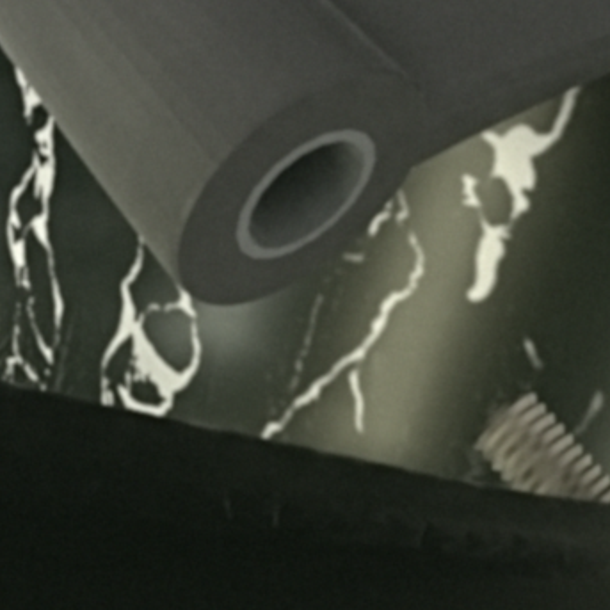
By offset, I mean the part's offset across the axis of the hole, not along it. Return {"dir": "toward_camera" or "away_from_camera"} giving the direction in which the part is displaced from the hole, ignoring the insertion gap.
{"dir": "toward_camera"}

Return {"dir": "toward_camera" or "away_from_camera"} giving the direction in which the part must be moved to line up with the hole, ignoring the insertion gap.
{"dir": "away_from_camera"}

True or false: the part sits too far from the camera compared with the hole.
False
